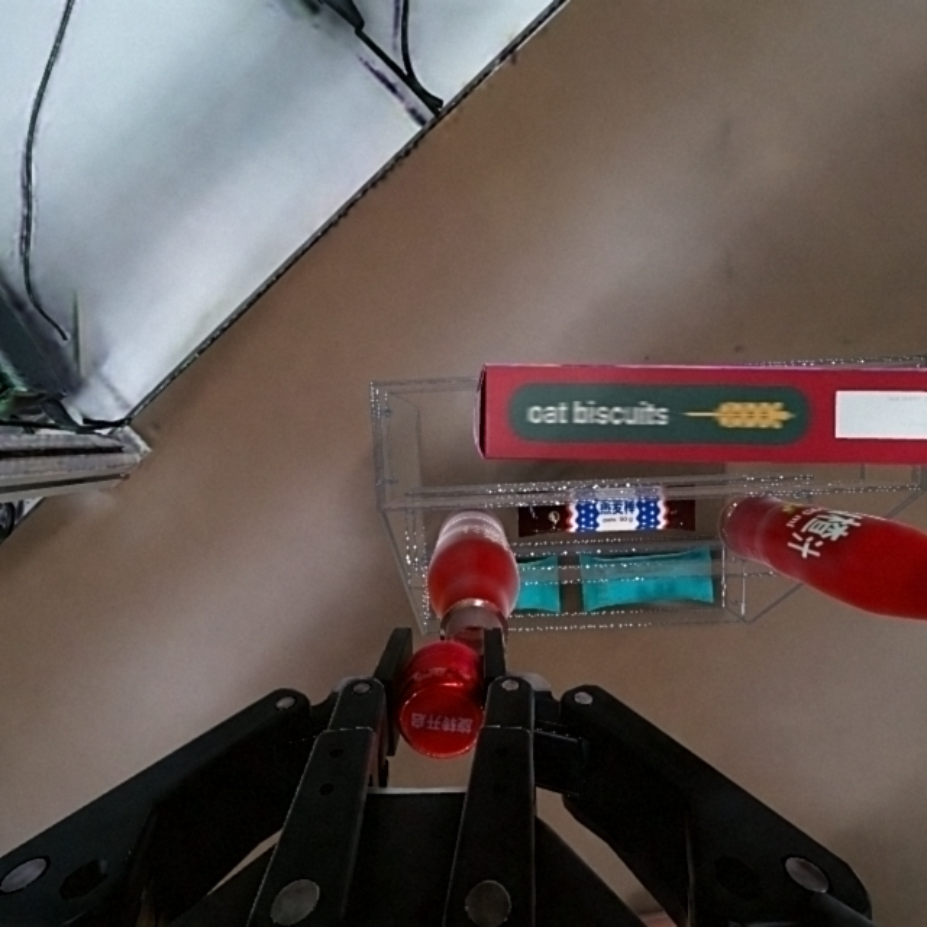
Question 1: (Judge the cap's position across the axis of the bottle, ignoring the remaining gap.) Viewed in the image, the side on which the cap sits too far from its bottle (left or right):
Left
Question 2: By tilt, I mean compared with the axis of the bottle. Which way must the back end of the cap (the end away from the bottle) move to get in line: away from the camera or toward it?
Toward it
